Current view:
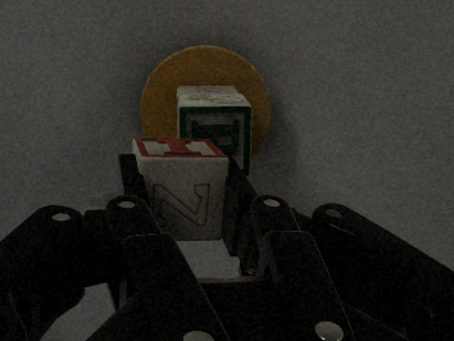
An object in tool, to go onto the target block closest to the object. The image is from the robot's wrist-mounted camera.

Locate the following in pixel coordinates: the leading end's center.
[169, 175]
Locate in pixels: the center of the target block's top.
[215, 141]
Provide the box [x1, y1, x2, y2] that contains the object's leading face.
[130, 137, 208, 211]
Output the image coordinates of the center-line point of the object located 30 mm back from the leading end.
[183, 200]
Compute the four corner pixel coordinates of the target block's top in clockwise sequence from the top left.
[177, 105], [252, 104], [250, 177], [178, 177]
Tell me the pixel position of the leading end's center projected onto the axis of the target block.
[216, 148]
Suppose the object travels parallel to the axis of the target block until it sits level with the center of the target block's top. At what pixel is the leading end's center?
[170, 167]
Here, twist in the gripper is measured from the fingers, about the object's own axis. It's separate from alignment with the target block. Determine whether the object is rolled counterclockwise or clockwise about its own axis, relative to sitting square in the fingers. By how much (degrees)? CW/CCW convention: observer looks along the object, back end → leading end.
clockwise, 0.1 degrees
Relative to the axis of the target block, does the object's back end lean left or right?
right
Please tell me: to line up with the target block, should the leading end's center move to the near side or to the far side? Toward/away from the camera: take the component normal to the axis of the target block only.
near side
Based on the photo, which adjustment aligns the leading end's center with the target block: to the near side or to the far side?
near side
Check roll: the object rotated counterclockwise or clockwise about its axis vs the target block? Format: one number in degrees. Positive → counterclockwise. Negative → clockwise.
-3.9
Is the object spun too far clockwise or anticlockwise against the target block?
clockwise
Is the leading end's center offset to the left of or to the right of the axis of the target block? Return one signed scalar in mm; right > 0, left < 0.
-19
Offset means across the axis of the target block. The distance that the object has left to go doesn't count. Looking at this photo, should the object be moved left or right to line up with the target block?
It should be moved right.
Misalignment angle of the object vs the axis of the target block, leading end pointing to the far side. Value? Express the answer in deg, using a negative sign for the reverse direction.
1.1
